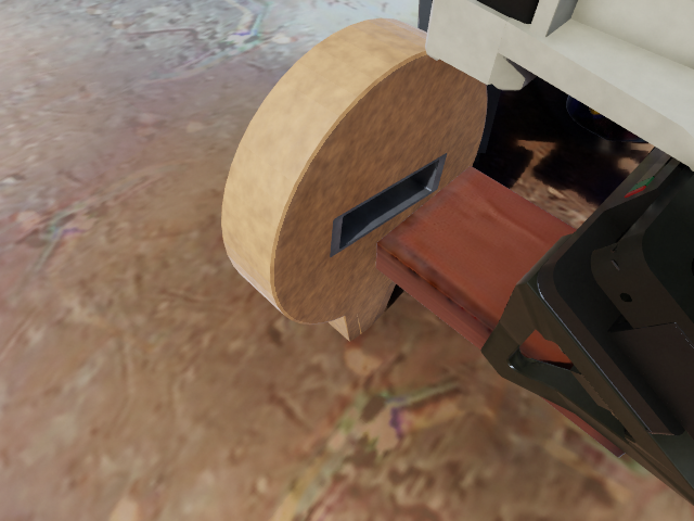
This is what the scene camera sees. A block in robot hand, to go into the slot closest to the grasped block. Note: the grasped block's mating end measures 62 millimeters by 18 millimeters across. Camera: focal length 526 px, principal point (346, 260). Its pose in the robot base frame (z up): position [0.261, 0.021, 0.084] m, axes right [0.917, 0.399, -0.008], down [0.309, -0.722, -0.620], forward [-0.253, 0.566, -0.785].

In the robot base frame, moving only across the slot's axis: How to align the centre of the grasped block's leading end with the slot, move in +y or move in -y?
-y
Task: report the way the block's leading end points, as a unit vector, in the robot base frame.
[-0.93, 0.37, 0.01]
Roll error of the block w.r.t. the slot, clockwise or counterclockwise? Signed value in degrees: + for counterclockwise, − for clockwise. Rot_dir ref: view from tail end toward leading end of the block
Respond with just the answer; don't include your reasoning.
10
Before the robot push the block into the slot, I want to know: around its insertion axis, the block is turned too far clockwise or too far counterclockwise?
Too far counterclockwise
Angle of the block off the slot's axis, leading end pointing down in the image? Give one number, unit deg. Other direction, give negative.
0
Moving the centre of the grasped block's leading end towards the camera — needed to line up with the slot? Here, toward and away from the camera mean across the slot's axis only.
Yes
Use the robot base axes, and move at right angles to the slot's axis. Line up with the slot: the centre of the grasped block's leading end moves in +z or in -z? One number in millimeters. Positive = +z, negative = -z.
3
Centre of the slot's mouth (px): (391, 202)
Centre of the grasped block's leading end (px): (423, 215)
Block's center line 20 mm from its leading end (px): (460, 240)
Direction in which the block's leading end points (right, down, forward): [-0.70, -0.56, 0.43]
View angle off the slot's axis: 64°
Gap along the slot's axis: 14 mm
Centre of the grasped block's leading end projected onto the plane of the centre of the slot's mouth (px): (400, 199)
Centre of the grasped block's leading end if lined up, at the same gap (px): (414, 218)
